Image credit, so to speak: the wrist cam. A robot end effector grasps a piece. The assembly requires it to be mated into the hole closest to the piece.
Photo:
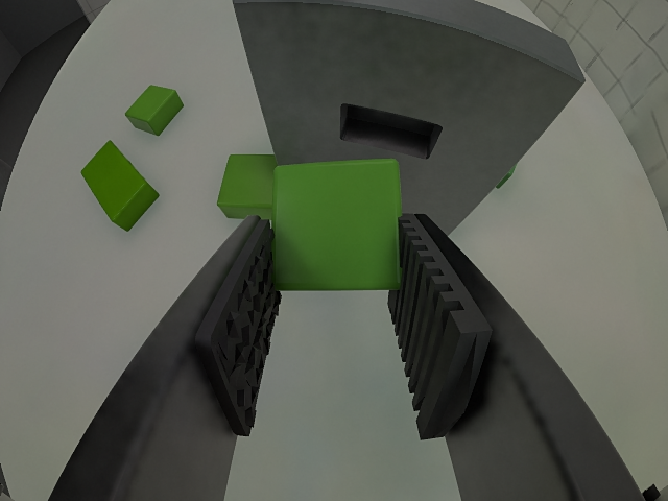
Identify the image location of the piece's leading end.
(338, 172)
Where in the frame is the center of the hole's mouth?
(388, 132)
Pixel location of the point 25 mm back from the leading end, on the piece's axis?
(339, 273)
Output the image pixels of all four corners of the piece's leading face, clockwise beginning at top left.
(272, 164), (398, 156), (394, 181), (291, 186)
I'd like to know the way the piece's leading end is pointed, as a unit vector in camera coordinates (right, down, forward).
[-0.01, -0.99, 0.11]
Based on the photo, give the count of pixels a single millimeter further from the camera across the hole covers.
2.1
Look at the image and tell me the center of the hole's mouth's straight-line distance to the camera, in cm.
9.3 cm
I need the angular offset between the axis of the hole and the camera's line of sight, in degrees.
49°
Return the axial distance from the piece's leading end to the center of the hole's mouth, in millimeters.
21.7 mm
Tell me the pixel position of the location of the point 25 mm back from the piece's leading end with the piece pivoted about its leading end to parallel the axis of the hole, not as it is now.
(311, 267)
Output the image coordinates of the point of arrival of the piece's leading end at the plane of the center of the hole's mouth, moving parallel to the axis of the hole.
(355, 111)
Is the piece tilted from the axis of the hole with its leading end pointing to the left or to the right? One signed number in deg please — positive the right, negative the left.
-15
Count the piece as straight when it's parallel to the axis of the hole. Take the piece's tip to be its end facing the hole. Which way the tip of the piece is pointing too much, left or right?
It points too much to the left.
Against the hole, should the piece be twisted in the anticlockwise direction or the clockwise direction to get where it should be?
clockwise
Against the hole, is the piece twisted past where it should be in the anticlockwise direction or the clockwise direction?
anticlockwise
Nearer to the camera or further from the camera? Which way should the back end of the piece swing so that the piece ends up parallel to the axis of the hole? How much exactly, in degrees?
nearer, 11°
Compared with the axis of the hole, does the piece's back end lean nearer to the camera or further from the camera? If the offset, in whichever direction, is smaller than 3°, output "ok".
further
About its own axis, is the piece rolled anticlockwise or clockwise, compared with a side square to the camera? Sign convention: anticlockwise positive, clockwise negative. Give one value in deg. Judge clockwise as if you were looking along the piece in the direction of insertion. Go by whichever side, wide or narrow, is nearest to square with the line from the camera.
7
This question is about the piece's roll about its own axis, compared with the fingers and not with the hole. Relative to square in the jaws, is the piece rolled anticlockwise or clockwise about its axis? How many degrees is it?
anticlockwise, 8°
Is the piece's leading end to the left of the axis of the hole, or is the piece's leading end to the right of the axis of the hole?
left
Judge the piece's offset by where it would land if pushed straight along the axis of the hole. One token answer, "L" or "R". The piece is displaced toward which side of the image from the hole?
L
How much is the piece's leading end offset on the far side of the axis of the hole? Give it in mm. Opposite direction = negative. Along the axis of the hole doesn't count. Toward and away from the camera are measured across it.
-5.5
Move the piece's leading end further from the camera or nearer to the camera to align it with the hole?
further
